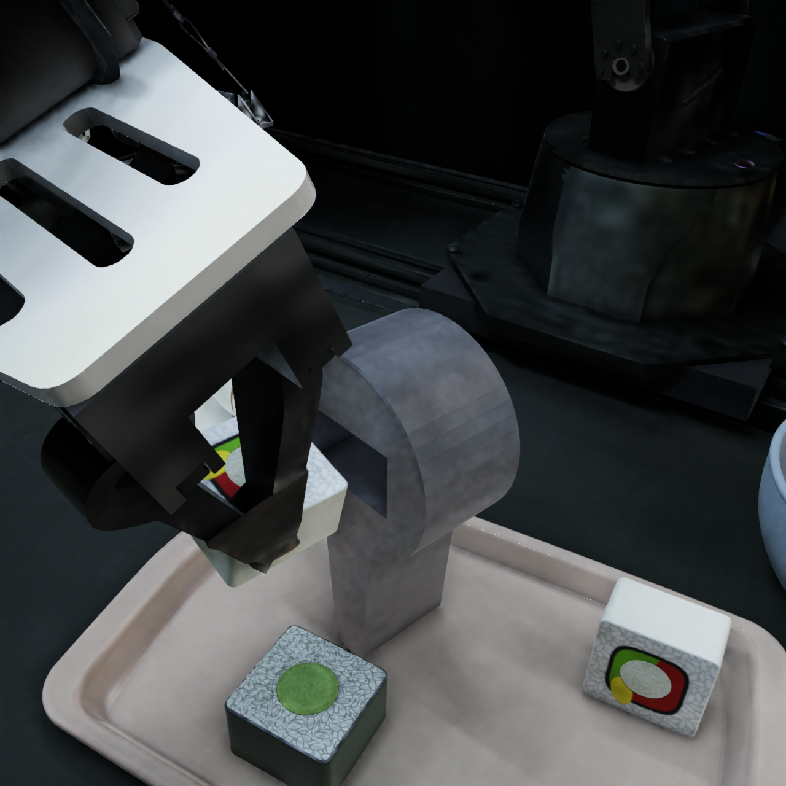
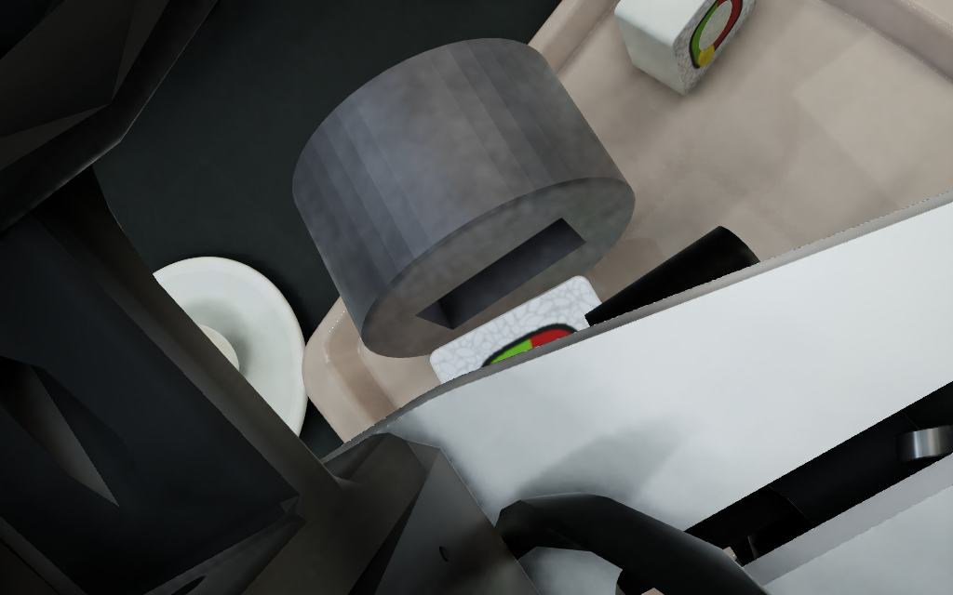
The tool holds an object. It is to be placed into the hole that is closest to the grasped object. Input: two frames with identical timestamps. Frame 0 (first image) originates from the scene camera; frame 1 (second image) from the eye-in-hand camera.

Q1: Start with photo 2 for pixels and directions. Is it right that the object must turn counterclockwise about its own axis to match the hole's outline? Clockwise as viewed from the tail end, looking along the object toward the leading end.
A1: Yes
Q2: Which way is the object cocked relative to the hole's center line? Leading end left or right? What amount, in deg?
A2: 0°
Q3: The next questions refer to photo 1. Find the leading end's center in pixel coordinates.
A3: (307, 463)
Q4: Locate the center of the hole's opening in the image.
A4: (344, 458)
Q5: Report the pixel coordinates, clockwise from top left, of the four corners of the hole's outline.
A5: (304, 399), (387, 458), (386, 519), (307, 457)
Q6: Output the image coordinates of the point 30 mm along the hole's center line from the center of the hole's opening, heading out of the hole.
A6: (259, 501)
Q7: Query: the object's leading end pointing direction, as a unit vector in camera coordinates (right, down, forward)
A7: [0.75, -0.36, 0.56]
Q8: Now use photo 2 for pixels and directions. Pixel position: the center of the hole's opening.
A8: (503, 277)
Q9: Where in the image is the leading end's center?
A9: (508, 325)
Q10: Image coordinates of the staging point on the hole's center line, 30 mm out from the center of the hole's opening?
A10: (568, 392)
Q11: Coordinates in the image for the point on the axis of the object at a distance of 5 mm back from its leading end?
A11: (518, 344)
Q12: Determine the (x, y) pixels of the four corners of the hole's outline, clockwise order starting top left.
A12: (414, 315), (561, 217), (586, 242), (453, 330)
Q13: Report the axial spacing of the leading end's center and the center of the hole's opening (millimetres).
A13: 10.4
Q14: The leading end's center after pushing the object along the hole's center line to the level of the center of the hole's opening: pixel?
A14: (486, 287)
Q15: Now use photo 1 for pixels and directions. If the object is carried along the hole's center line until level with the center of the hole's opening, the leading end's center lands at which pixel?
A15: (335, 449)
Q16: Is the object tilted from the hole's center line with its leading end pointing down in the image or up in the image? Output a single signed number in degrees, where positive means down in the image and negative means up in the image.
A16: 0
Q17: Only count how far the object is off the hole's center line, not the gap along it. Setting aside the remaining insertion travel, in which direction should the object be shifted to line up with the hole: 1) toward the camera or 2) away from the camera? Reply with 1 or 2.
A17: 1
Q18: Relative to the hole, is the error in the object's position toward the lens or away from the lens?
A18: Away from the lens
